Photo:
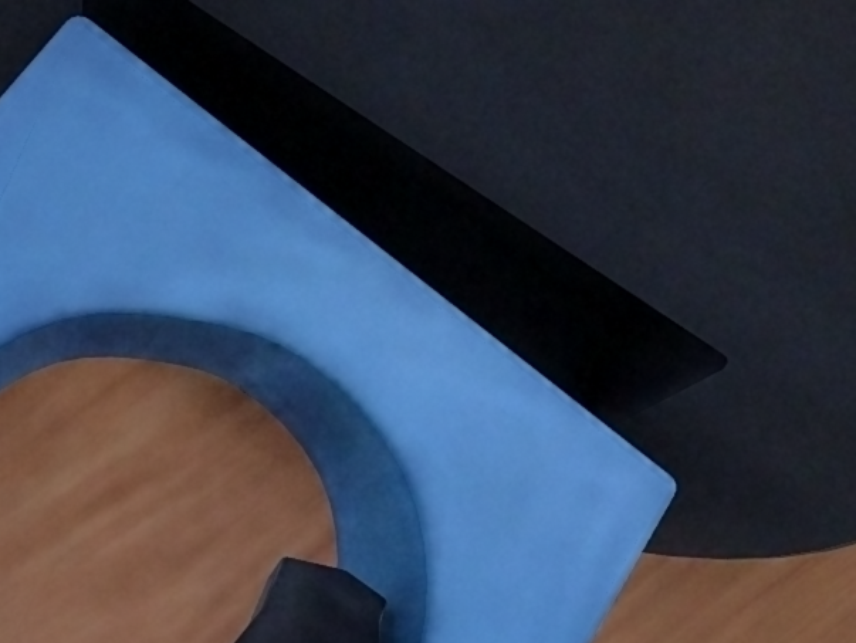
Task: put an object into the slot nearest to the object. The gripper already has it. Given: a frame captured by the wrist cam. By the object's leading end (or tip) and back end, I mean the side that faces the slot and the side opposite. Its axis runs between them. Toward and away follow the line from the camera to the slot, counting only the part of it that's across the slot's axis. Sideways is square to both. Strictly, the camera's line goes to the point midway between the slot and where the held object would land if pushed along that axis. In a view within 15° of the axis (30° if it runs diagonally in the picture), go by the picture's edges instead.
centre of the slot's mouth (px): (367, 234)
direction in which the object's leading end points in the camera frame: [0.54, -0.78, 0.32]
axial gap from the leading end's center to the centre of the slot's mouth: 6 mm
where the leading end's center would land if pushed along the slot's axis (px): (382, 244)
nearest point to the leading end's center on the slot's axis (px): (336, 281)
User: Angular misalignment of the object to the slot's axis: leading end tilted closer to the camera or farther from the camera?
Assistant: closer
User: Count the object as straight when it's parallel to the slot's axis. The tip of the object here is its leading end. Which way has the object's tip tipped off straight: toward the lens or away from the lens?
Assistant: Toward the lens, by 10°.
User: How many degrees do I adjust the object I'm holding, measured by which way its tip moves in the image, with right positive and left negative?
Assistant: -3°
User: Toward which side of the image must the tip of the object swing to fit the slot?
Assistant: Left
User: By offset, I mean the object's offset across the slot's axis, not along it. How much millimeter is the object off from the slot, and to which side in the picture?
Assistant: 2 mm to the right
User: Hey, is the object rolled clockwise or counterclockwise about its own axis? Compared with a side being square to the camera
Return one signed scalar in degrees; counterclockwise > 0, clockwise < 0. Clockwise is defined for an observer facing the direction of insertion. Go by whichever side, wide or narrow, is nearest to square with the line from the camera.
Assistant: -4
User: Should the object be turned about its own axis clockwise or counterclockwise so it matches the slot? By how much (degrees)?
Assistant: counterclockwise, 7 degrees
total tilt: 10 degrees
